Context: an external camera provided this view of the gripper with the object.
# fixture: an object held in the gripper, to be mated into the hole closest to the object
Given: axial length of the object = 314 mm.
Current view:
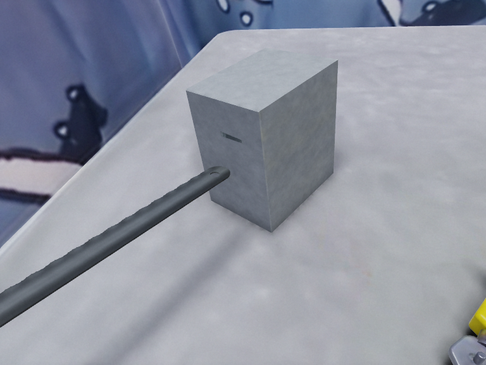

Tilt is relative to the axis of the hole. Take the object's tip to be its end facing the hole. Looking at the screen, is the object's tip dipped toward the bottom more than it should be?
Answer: Yes

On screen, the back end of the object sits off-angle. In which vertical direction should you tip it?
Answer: Down

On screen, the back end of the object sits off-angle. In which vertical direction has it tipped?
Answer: Up

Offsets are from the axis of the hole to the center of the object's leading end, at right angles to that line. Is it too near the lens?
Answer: Yes

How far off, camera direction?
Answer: 3.6 mm too close to the camera.

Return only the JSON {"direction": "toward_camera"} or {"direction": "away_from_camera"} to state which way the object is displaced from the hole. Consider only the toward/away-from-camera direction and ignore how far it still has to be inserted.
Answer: {"direction": "toward_camera"}

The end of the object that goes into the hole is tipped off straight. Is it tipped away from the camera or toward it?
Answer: away

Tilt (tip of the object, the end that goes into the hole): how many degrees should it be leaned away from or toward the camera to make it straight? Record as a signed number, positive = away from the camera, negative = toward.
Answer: -7°

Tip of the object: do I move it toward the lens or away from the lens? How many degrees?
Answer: Toward the lens, 7°

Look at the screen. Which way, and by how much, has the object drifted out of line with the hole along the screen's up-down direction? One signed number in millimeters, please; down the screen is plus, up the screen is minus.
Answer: +8.9 mm
